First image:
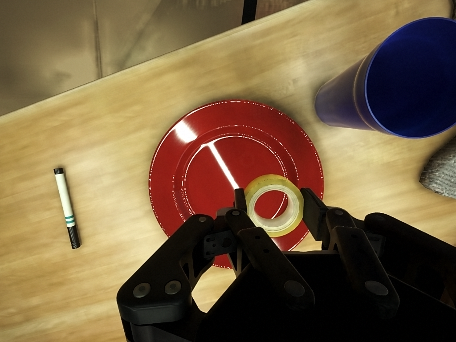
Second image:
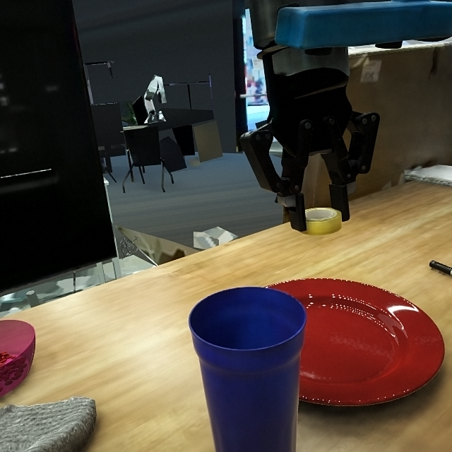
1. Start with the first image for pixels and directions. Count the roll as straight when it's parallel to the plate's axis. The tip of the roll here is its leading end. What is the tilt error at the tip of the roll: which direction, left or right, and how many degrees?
Left, 3°

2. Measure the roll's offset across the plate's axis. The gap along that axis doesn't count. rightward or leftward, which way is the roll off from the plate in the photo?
rightward

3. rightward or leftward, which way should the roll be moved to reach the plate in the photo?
leftward

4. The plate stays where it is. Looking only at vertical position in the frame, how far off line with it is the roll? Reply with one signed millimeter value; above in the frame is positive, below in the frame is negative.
+34 mm

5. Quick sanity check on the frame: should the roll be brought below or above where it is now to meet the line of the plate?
Below

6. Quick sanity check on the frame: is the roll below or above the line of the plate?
Above
